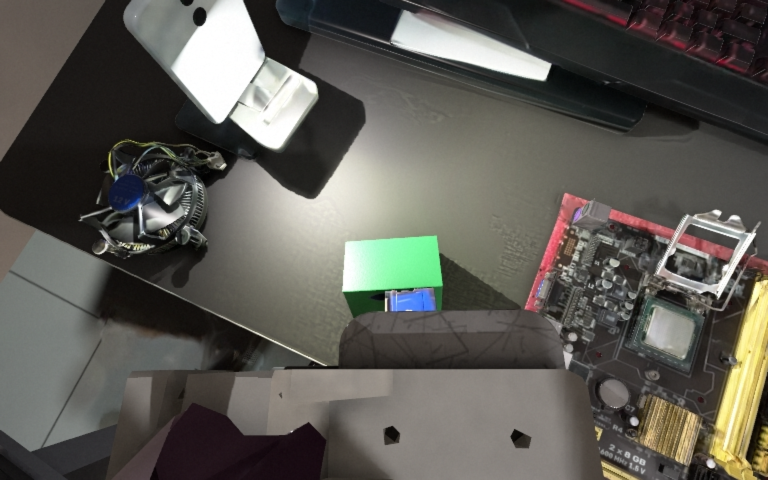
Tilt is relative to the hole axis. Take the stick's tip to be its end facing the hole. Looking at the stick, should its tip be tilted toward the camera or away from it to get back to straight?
toward

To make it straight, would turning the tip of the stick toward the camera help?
Yes

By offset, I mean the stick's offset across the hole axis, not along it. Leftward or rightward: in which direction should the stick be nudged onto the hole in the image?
Leftward

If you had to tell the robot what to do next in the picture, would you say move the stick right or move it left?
I'd say move it left.

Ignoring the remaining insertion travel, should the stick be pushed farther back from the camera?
Yes.

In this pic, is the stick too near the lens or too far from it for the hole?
Too near

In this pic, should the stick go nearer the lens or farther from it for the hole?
Farther
